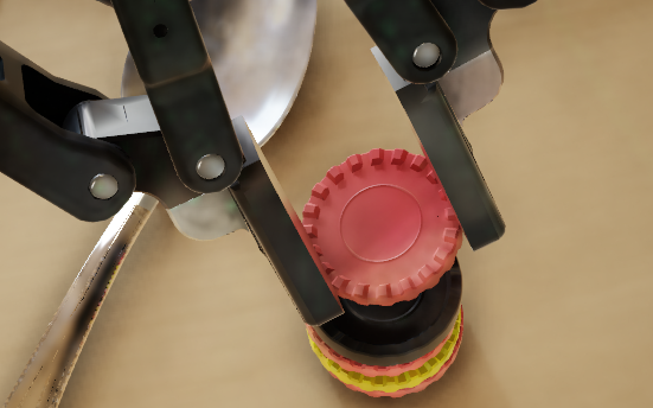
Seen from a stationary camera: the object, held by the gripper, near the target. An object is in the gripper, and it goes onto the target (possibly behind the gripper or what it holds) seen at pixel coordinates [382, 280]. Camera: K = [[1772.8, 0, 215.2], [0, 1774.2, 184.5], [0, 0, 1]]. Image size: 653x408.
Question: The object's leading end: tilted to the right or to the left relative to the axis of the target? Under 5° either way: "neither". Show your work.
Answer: Leading end at x=384, y=231
10 mm back along its center line: x=373, y=211
If it were straight, that would be at x=384, y=210
The difference has a component of 11.1 px to the left
At about 5.21 px/mm, that's 11.1 / 5.21 = 2.1 mm
Its top leans asin(2.1 / 10) = 12° that way, so its leading end points to the right
=> Right
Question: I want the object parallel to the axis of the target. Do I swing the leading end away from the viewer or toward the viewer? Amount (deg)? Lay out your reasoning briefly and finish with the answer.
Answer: Leading end at x=384, y=231
10 mm back along its center line: x=373, y=211
If it were straight, that would be at x=384, y=210
The difference has a component of 1.1 px toward the viewer
At about 4.72 px/mm, that's 1.1 / 4.72 = 0.2 mm
Its top leans asin(0.2 / 10) = 1° that way, so its leading end points away from the viewer
=> 1° toward
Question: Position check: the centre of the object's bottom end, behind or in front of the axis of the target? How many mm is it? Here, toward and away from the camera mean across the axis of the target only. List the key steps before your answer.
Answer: Leading end at x=384, y=231, target at x=382, y=280
Gap along the axis ≈ 6.6 mm
Pushed straight on, it lands at x=384, y=244
Its miss has a component of 36.5 px away from the viewer
Scale that way ≈ 4.61 px/mm
Offset = 36.5 / 4.61 = 7.9 mm
=> 7.9 mm behind
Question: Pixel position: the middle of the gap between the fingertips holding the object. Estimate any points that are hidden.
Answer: x=398, y=260
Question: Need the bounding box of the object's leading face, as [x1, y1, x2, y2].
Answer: [306, 157, 464, 306]
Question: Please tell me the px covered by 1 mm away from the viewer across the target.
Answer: 4.7
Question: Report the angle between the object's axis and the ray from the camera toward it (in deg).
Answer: 25
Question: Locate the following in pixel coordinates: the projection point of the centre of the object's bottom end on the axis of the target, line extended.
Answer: x=382, y=268
